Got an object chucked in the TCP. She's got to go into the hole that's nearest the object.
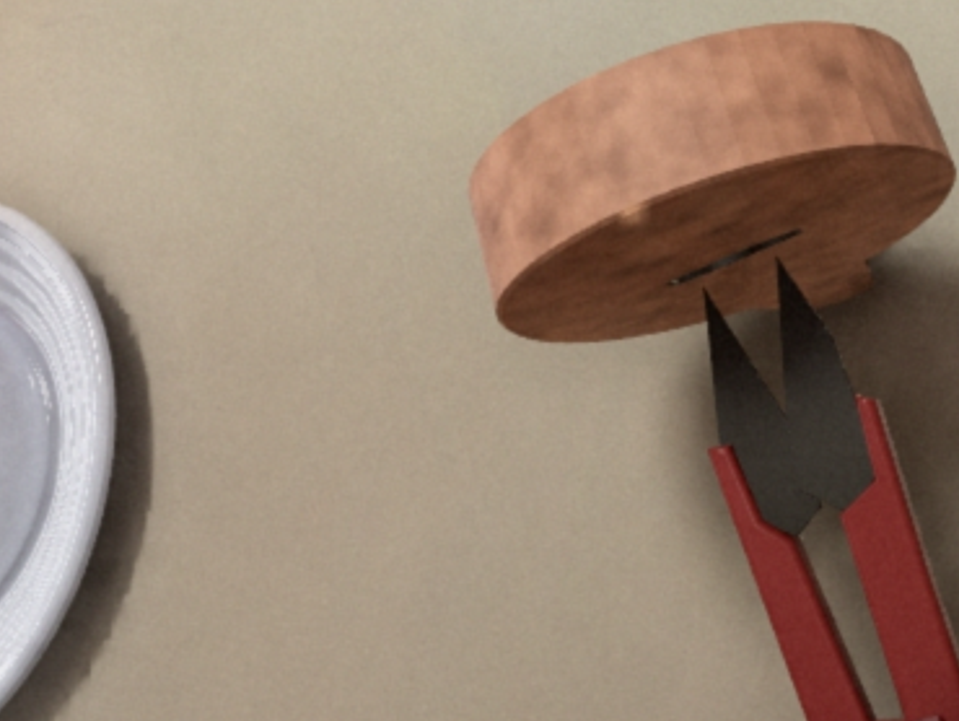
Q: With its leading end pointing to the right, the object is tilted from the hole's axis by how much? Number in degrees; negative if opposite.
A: -1
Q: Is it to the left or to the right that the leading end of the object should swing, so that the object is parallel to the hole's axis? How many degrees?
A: 1 deg right
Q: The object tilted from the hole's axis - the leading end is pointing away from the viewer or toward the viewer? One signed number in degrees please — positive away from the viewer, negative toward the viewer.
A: -1
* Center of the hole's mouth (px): x=733, y=258
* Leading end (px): x=740, y=271
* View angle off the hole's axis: 74 deg
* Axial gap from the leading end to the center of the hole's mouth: 2 mm
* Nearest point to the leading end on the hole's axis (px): x=737, y=267
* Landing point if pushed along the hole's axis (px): x=736, y=262
